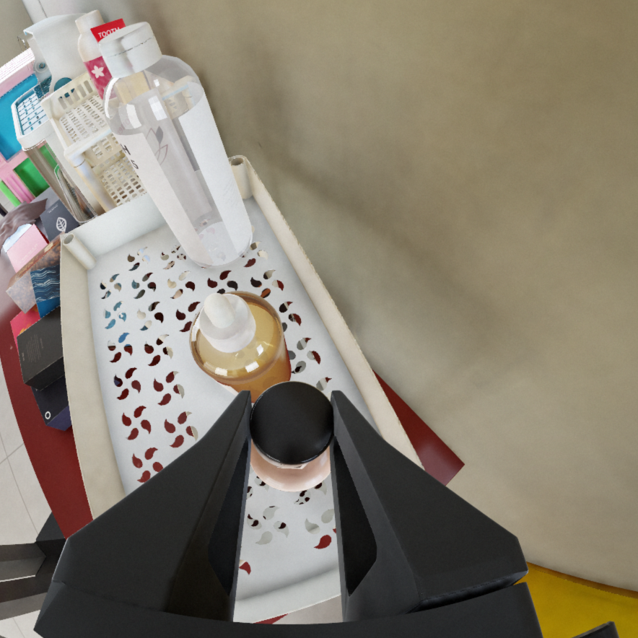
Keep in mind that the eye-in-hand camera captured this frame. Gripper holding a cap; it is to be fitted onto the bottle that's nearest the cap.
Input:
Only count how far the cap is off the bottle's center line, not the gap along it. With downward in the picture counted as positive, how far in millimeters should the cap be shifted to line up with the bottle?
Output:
+3 mm
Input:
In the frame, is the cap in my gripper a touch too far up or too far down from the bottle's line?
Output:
up
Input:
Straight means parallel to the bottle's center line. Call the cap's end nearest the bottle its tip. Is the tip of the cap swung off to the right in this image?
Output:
No.
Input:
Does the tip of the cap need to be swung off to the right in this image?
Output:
Yes.
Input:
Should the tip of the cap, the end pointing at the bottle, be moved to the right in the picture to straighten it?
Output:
Yes
